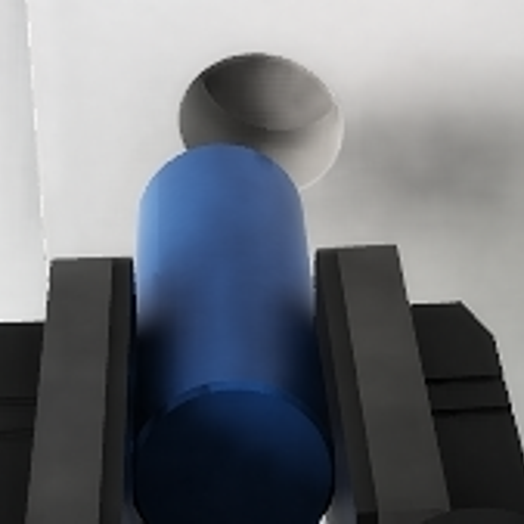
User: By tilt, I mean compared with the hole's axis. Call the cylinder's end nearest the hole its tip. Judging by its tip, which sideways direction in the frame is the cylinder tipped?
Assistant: Left

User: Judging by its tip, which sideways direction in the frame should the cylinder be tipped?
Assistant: Right

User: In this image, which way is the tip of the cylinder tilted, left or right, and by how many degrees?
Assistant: Left, 7 degrees

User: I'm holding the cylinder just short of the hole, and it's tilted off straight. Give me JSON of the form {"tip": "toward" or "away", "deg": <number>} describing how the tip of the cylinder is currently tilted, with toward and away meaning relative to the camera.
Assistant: {"tip": "away", "deg": 11}

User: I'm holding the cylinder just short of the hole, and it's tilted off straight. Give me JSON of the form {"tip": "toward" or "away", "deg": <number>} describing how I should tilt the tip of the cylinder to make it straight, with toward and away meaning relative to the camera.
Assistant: {"tip": "toward", "deg": 11}

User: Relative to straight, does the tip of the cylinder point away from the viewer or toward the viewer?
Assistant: away

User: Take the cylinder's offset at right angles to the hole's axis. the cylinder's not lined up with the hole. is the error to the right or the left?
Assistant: to the left

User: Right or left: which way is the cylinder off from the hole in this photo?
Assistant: It's off to the left.
